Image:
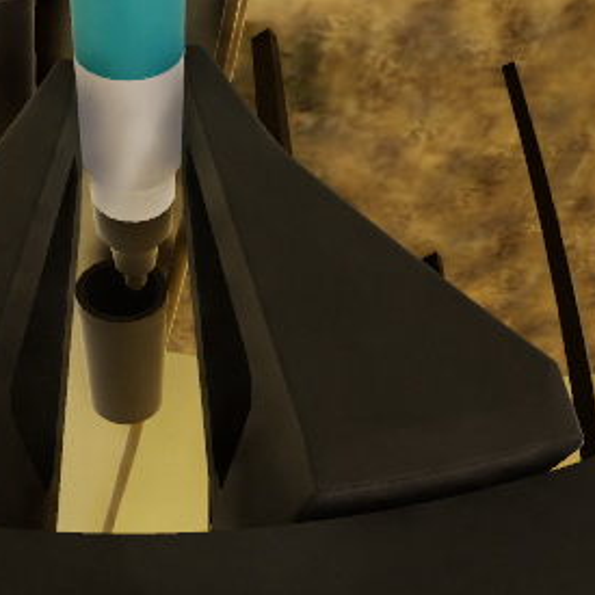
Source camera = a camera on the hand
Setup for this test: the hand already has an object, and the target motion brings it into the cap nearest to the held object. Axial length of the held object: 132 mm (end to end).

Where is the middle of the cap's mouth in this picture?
(121, 289)

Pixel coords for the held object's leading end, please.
(135, 287)

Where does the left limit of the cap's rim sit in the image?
(83, 289)

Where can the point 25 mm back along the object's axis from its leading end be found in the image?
(133, 199)

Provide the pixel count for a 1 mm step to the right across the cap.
5.3

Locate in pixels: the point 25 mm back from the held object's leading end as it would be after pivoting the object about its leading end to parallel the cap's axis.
(133, 189)

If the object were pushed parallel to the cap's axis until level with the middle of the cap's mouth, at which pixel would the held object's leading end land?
(136, 296)

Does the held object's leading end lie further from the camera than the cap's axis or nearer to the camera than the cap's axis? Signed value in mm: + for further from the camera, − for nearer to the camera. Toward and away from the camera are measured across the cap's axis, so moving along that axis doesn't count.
-2

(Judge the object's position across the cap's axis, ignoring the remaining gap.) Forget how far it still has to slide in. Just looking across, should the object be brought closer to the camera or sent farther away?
farther away

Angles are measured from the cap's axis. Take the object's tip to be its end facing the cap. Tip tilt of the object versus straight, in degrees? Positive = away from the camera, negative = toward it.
+6°

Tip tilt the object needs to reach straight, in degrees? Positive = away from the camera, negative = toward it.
-6°

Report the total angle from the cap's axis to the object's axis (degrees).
6°
